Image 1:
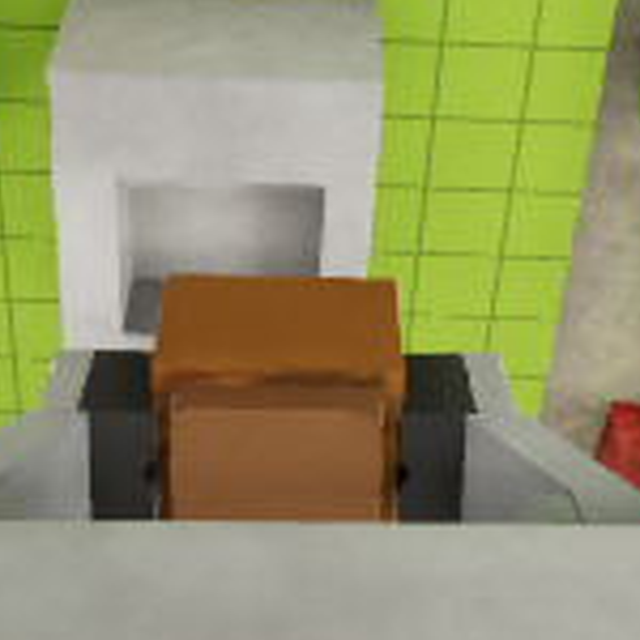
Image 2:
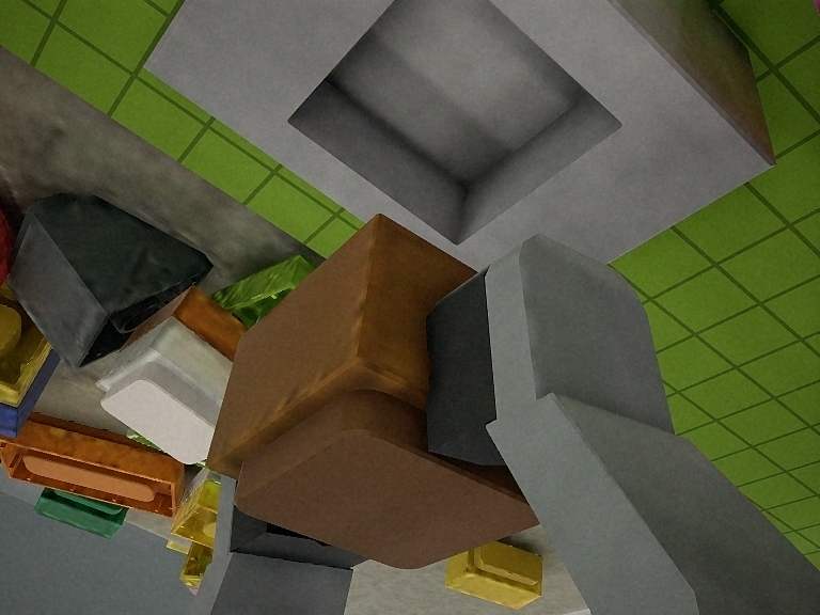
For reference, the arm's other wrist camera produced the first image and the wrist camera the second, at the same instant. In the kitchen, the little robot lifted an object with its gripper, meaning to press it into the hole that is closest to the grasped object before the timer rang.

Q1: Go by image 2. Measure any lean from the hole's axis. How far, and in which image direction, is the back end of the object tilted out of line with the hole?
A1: 4° to the right
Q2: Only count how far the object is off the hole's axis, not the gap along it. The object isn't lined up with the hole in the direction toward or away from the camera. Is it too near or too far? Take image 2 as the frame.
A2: Too far
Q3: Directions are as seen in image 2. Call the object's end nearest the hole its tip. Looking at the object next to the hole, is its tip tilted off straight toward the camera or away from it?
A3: Its tip is tilted off toward the camera.
